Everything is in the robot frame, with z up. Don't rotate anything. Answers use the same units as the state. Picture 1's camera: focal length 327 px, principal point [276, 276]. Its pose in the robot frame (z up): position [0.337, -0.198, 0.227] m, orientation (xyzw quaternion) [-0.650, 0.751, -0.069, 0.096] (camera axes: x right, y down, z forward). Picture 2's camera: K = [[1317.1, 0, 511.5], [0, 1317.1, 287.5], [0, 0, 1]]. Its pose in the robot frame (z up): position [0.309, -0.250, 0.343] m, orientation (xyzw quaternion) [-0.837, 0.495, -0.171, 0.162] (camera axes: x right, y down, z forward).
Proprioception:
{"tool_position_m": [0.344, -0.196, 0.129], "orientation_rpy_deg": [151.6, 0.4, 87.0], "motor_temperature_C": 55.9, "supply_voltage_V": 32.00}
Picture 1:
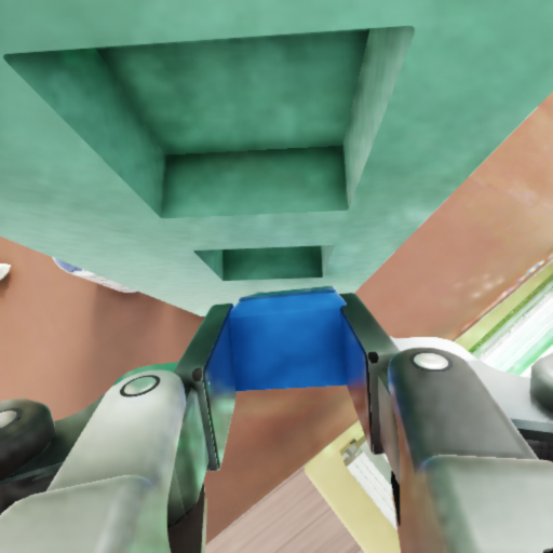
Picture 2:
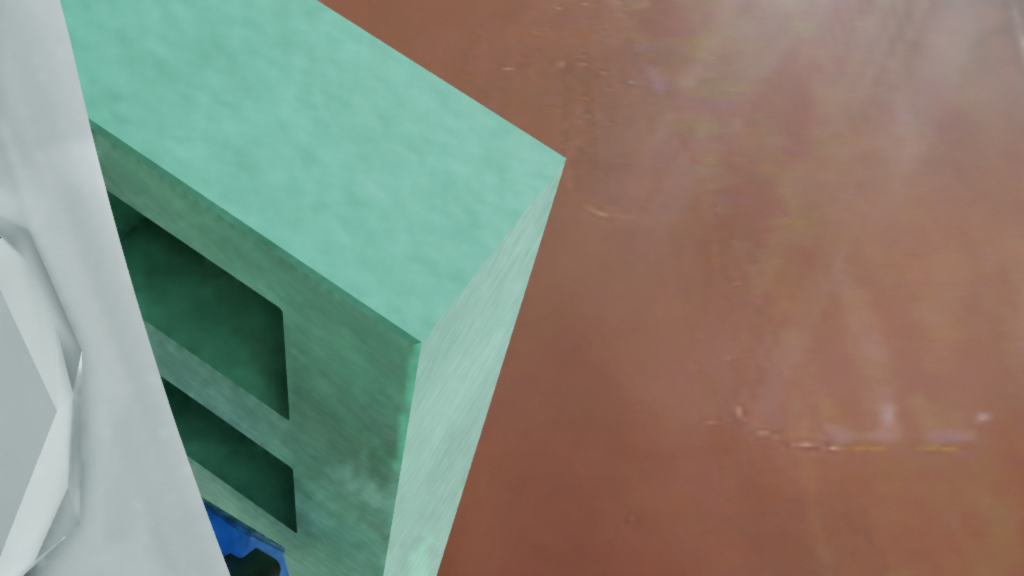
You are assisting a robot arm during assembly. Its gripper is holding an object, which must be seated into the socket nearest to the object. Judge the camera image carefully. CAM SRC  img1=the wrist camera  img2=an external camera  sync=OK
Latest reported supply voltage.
32.00 V
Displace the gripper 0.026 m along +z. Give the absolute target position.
[0.344, -0.196, 0.155]
